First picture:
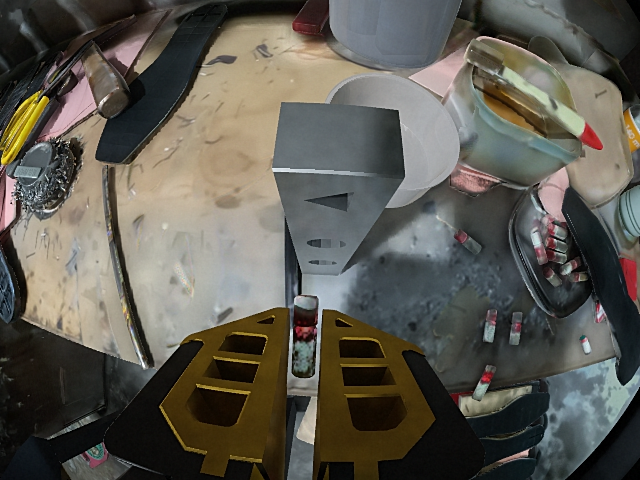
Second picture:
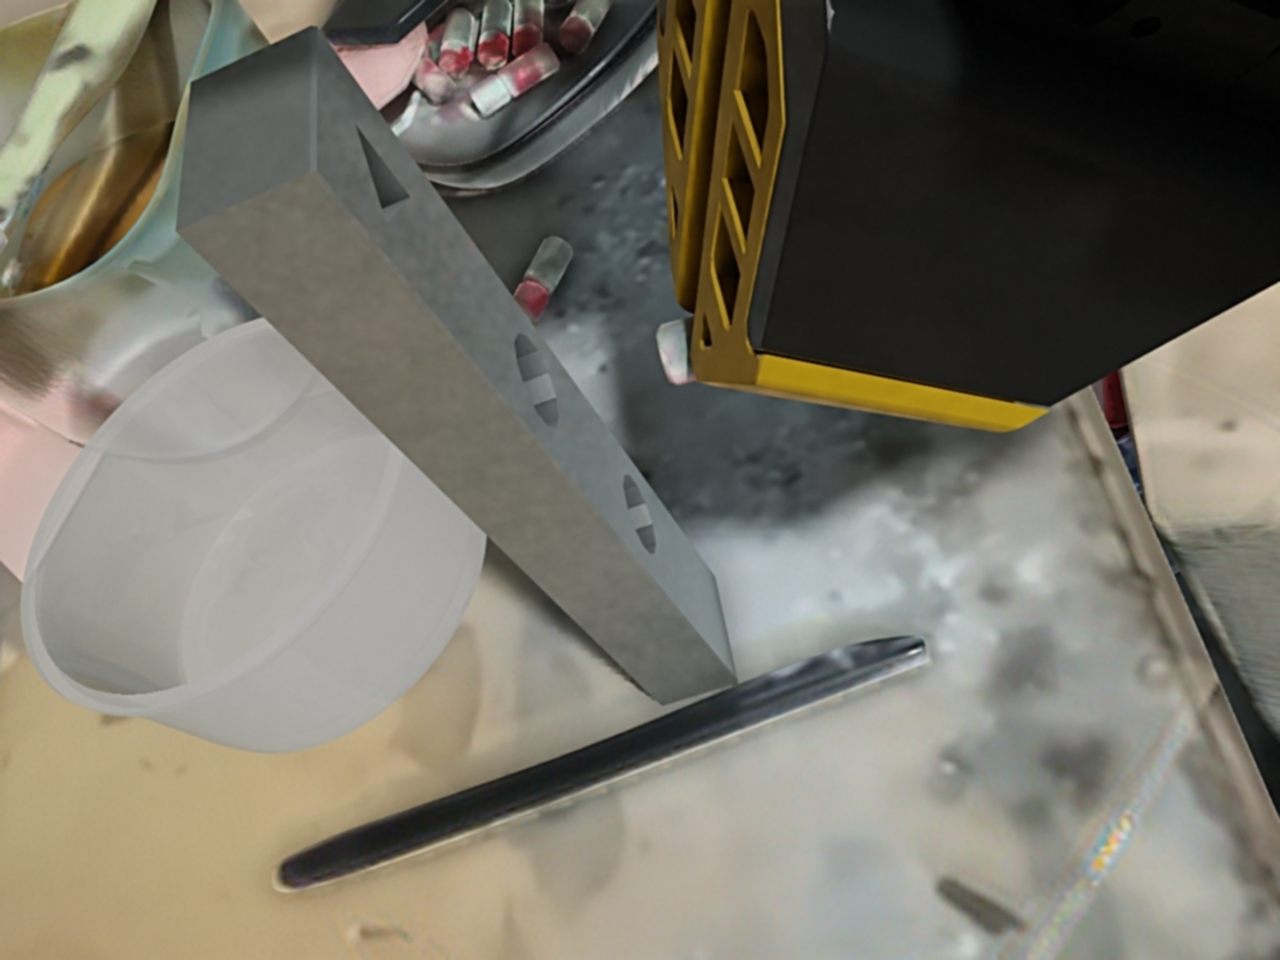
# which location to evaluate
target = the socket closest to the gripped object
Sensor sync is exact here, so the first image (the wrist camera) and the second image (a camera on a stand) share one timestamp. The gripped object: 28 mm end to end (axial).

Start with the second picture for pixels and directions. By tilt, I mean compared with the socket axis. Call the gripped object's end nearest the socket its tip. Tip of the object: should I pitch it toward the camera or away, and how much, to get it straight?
Away, 6°
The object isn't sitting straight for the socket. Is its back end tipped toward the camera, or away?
Away
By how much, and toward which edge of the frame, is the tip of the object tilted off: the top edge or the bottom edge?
5° toward the top edge
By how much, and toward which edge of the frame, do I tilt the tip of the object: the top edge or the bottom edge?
5° toward the bottom edge
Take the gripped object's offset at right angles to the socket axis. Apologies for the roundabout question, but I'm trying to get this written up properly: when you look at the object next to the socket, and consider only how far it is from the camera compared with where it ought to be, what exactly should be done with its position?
Move it farther from the camera
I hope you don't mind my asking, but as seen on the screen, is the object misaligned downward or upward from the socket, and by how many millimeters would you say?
Downward, 3.0 mm
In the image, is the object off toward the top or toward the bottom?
Bottom
